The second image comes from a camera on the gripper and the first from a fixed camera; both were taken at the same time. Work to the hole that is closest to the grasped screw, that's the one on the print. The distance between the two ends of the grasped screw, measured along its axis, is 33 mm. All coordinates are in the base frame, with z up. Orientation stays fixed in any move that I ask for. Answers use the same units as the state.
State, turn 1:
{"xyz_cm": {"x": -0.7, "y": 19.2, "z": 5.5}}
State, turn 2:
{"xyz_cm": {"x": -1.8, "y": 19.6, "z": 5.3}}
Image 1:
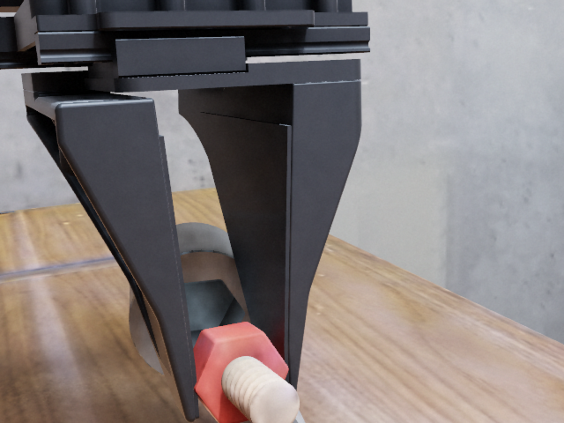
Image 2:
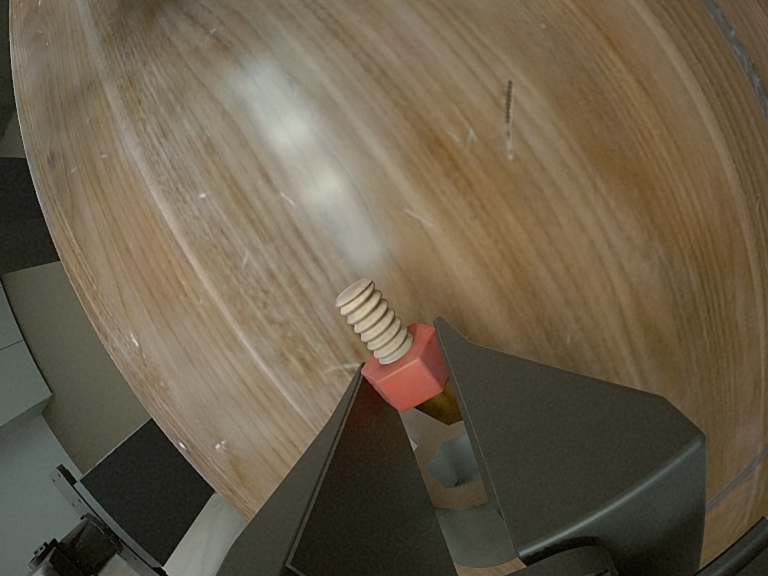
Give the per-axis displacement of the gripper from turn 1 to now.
{"x": -1.1, "y": 0.4, "z": -0.2}
